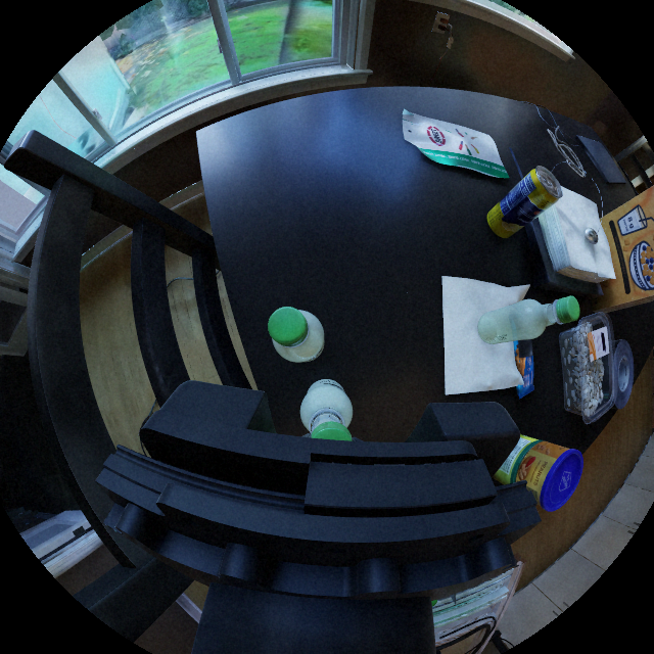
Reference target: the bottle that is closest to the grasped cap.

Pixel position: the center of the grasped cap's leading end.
(331, 440)
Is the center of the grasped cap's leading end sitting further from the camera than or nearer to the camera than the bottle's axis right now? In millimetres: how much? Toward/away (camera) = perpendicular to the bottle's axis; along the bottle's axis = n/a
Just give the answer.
3.3 mm further
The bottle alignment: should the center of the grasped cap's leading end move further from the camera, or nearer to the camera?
nearer
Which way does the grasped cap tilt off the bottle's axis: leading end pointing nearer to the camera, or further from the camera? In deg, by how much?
3° further
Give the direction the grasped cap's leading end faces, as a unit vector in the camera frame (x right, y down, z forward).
[0.01, 0.18, 0.98]
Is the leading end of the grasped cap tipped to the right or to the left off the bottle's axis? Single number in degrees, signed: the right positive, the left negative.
1
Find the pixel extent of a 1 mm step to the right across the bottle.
1.6
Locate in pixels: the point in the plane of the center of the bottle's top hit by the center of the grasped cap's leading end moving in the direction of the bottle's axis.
(330, 437)
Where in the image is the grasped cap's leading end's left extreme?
(310, 441)
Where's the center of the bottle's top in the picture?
(327, 433)
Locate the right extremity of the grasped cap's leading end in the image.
(351, 439)
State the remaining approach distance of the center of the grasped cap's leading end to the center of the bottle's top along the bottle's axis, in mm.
7.0 mm
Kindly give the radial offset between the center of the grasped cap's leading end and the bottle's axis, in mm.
3.9
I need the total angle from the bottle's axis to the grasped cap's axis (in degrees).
3
